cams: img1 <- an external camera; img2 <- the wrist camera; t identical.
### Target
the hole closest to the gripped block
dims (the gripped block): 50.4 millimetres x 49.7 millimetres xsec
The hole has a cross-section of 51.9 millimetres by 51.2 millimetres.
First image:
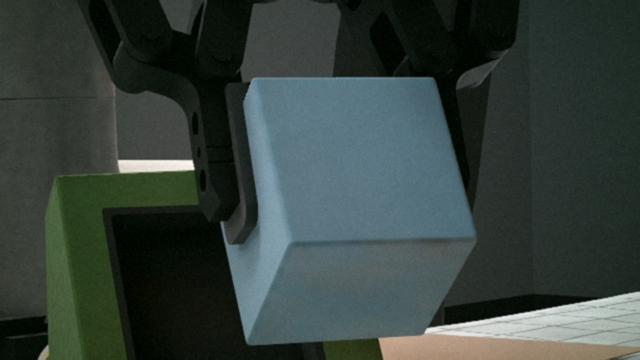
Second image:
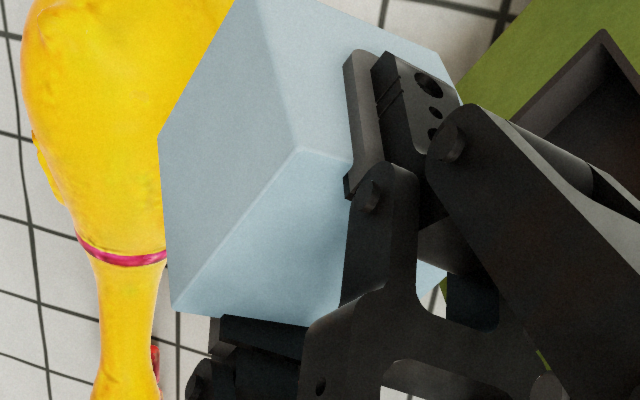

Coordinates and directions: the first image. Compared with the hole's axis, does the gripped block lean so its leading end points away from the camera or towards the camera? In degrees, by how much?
towards, 1.1°
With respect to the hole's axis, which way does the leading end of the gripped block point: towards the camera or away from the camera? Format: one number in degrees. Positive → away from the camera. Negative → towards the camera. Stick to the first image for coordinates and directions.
-1.1
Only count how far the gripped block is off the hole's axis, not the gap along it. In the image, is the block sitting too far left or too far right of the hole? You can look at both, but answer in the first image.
Right
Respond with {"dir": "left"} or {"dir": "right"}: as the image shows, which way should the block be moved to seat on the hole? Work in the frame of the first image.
{"dir": "left"}
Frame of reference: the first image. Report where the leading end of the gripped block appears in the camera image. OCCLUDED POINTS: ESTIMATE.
(316, 260)
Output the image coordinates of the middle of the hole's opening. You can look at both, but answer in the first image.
(214, 290)
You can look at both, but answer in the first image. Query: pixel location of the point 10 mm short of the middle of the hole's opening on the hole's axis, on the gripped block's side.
(221, 272)
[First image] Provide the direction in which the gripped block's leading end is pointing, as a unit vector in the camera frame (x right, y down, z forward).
[-0.24, 0.54, 0.80]
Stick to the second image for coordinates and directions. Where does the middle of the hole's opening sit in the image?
(565, 190)
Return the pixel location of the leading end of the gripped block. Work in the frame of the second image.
(406, 196)
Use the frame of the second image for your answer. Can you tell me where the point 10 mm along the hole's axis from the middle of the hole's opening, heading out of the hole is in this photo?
(536, 179)
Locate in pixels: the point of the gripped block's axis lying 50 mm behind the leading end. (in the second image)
(212, 142)
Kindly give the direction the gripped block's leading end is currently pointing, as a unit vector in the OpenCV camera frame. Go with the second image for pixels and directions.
[0.82, 0.21, 0.53]
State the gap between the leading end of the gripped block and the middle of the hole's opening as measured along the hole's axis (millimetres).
27.8 mm
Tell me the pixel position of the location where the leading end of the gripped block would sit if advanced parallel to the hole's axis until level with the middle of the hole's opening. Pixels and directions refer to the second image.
(491, 222)
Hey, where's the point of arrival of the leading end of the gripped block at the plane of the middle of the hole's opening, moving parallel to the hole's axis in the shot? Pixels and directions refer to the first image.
(293, 309)
